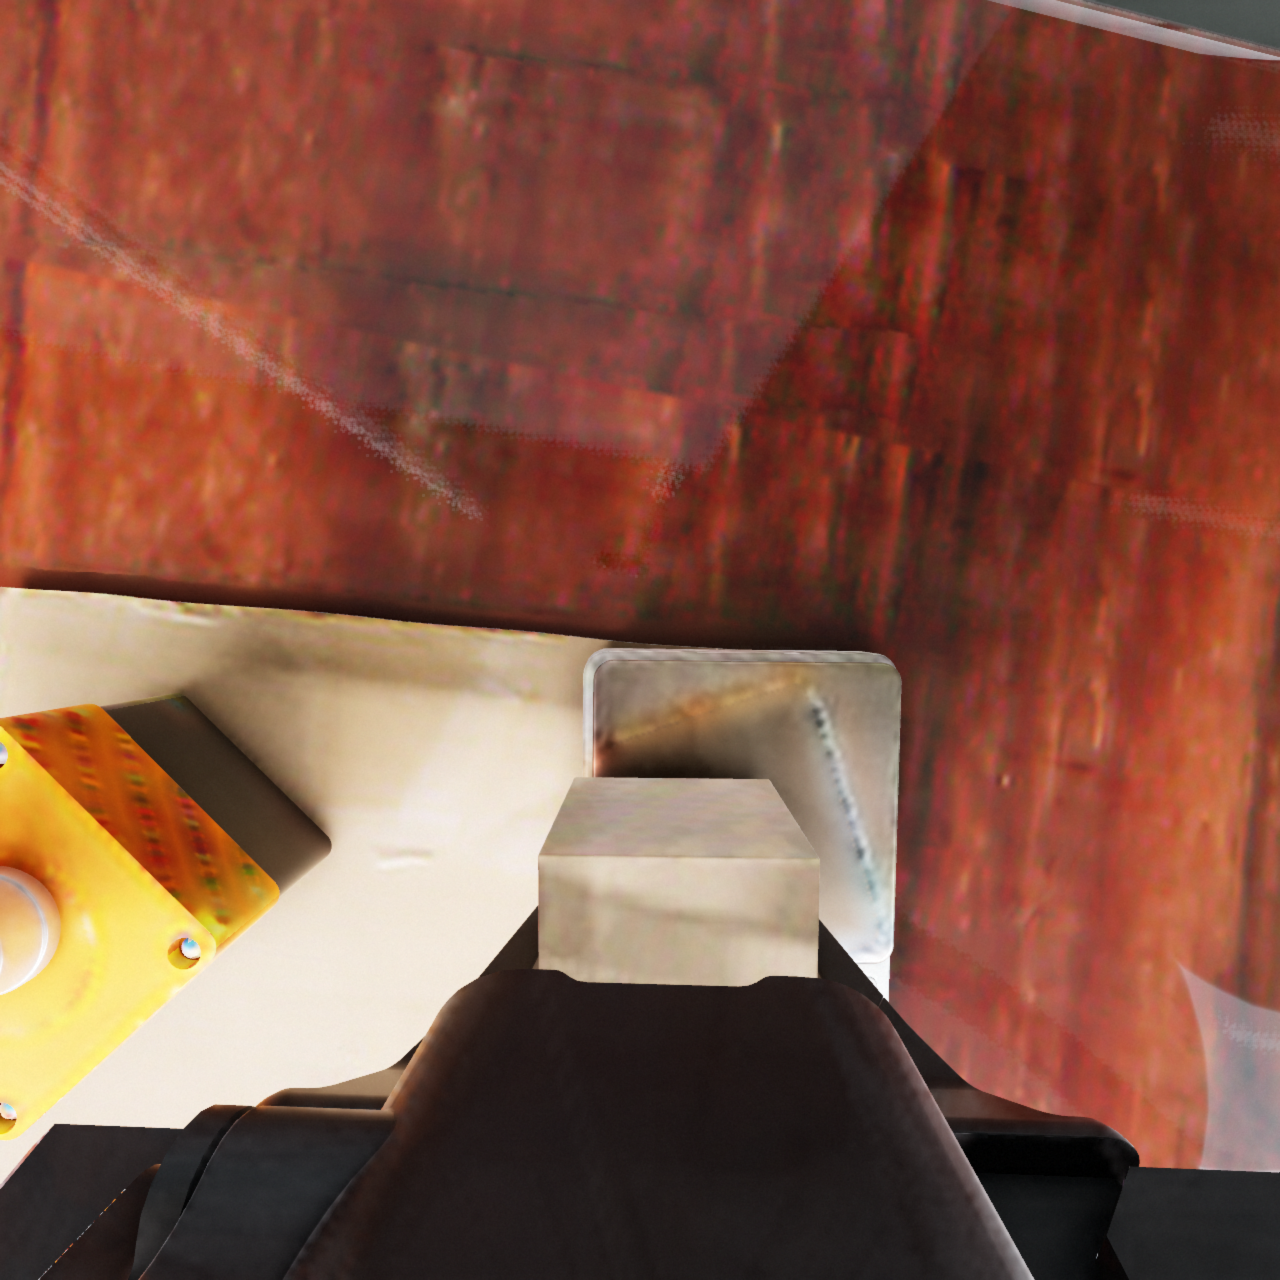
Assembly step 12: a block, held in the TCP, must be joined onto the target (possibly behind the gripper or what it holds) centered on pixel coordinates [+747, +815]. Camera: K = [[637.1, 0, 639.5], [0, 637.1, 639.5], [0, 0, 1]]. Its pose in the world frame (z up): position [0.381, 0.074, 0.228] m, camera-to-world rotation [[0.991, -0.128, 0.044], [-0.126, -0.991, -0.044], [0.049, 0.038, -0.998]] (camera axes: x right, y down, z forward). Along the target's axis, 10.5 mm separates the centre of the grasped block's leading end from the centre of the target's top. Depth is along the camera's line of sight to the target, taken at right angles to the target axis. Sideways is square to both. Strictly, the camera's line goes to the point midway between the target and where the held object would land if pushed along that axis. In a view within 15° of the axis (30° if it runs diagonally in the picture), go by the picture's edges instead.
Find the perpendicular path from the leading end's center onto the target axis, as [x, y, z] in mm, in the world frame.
[27.3, 10.7, 0.0]
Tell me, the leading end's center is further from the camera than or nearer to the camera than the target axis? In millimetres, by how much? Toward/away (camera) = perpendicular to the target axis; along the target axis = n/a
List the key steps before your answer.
Leading end at [670, 873], target at [747, 815]
Gap along the axis ≈ 10.5 mm
Pushed straight on, it lands at [667, 860]
Its miss has a component of 7.4 px further from the camera
Scale that way ≈ 3.04 px/mm
Offset = 7.4 / 3.04 = 2.4 mm
Answer: further, 2.4 mm
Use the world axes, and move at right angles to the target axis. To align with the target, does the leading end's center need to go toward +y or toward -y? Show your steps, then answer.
Move to the right ≈ 29.2 mm, along [0.96, 0.29, 0.00]
Move further from the camera ≈ -2.4 mm, along [0.29, -0.96, 0.00]
y: 29.2 × 0.29 + -2.4 × -0.96 = 10.8 mm
Answer: +y
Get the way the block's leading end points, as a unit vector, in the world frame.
[0.08, 0.01, -1.00]
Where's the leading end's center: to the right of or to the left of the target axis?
left
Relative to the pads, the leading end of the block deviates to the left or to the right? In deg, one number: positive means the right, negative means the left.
-1
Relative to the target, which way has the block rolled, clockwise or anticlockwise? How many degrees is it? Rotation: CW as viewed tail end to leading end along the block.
anticlockwise, 1°
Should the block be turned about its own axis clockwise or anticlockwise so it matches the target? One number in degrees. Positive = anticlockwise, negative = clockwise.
-1
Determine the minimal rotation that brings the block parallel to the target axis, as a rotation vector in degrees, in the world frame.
[-1, 4, 0]
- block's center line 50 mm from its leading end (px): [675, 967]
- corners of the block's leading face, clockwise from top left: [573, 776], [769, 778], [766, 969], [574, 965]
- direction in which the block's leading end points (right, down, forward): [0.03, -0.06, 1.00]
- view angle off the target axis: 21°
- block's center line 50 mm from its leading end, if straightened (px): [692, 962]
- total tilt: 4°
